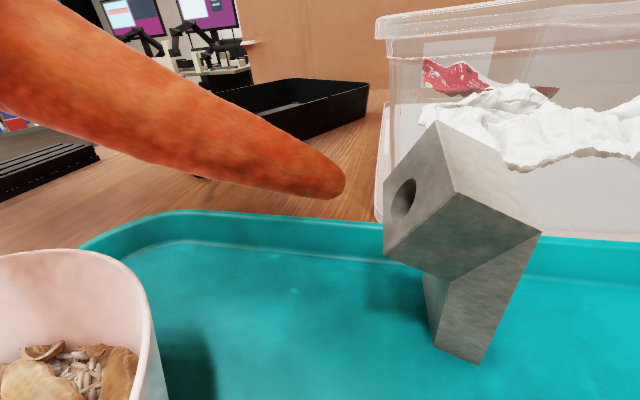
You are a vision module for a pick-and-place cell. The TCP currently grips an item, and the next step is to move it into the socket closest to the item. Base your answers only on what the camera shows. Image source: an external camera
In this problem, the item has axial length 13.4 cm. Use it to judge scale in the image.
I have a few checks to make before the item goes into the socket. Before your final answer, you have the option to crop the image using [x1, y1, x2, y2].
[150, 0, 520, 370]
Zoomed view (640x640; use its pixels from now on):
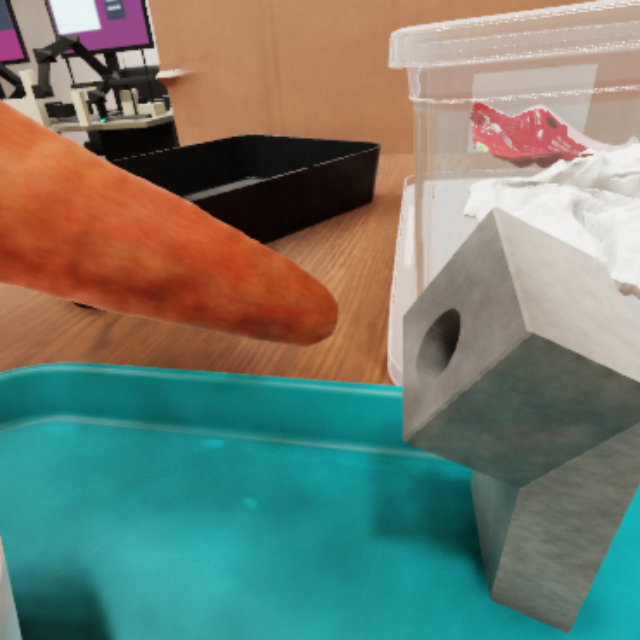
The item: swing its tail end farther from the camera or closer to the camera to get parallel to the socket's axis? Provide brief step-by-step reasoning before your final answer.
Leading end at (336, 326)
30 mm back along its center line: (147, 243)
If it were straight, that would be at (149, 245)
The difference has a component of 3.6 px closer to the camera
At about 1.57 px/mm, that's 3.6 / 1.57 = 2.3 mm
Its tail end leans asin(2.3 / 30) = 4° that way, so its leading end points farther from the camera
So: Farther
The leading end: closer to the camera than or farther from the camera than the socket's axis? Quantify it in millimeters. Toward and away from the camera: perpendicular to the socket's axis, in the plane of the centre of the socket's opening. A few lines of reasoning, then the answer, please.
Leading end at (336, 326), socket at (437, 345)
Gap along the axis ≈ 18.9 mm
Pushed straight in, it lands at (442, 372)
Its miss has a component of 15.7 px closer to the camera
Scale that way ≈ 2.74 px/mm
Offset = 15.7 / 2.74 = 5.7 mm
So: 5.7 mm closer
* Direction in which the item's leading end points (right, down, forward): [0.90, 0.37, 0.23]
